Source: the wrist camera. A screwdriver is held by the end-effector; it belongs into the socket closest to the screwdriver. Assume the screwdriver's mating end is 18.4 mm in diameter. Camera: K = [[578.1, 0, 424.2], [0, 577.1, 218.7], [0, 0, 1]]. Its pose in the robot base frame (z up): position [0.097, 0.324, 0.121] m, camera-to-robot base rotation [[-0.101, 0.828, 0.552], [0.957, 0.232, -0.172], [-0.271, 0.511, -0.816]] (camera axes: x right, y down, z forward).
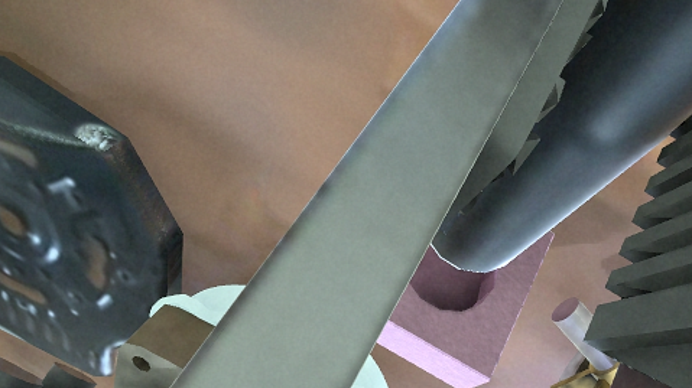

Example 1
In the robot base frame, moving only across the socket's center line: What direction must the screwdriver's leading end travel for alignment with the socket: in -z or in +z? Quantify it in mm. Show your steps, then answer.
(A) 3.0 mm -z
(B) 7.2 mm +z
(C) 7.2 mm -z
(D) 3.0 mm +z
Move right ≈ 6.9 mm, along [0.09, 0.92, -0.39]
Move down in the image ≈ -5.7 mm, along [0.55, 0.28, 0.79]
z: 6.9 × -0.39 + -5.7 × 0.79 = -7.2 mm
Answer: C
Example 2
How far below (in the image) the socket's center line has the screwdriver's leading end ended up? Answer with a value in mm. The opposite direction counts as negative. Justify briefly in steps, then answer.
Leading end at (464,232), socket at (451,263)
Gap along the axis ≈ 33.2 mm
Pushed straight in, it lands at (422,284)
Its miss has a component of 23.7 px down in the image
Scale that way ≈ 4.16 px/mm
Offset = 23.7 / 4.16 = 5.7 mm
Answer: 5.7
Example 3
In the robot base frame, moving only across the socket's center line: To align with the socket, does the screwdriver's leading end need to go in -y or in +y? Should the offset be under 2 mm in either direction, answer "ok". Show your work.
Move right ≈ 6.9 mm, along [0.09, 0.92, -0.39]
Move down in the image ≈ -5.7 mm, along [0.55, 0.28, 0.79]
y: 6.9 × 0.92 + -5.7 × 0.28 = 4.8 mm
Answer: +y
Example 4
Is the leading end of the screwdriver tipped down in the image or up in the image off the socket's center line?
down
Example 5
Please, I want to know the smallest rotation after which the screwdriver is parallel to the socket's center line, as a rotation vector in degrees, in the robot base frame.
[5, 8, 3]
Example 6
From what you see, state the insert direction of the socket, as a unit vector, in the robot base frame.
[0.83, -0.28, -0.48]
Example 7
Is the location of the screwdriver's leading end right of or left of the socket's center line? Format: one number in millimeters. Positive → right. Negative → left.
-6.9
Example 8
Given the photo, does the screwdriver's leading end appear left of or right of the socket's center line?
left
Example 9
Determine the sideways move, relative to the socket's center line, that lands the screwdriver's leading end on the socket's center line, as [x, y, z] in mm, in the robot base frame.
[-2.5, 4.8, -7.2]
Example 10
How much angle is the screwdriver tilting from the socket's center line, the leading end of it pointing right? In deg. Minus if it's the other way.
-7
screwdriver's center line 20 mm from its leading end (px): (518,171)
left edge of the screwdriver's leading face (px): (420,226)
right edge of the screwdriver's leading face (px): (505,239)
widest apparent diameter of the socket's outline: 99 px
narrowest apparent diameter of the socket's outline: 88 px
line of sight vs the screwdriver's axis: 37°
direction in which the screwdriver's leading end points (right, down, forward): [-0.34, 0.47, 0.81]
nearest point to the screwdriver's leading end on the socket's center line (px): (499,206)
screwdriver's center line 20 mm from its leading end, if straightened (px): (503,183)
